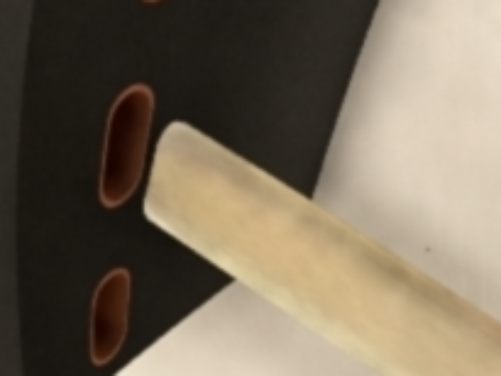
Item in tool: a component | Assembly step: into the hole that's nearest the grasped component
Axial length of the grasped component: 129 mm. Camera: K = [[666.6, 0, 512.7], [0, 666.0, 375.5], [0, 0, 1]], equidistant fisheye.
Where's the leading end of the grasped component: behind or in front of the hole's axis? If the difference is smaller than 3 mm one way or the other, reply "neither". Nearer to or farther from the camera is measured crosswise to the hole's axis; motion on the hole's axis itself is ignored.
in front
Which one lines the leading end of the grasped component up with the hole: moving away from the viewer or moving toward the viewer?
away
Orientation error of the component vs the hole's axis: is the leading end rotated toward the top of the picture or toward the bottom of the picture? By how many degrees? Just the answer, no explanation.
up, 5.9°
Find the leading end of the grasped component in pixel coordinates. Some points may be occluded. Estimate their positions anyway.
(159, 167)
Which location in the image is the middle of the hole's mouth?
(126, 147)
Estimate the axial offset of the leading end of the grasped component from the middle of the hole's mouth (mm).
9 mm
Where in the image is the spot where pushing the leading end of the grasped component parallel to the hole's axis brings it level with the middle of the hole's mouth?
(109, 143)
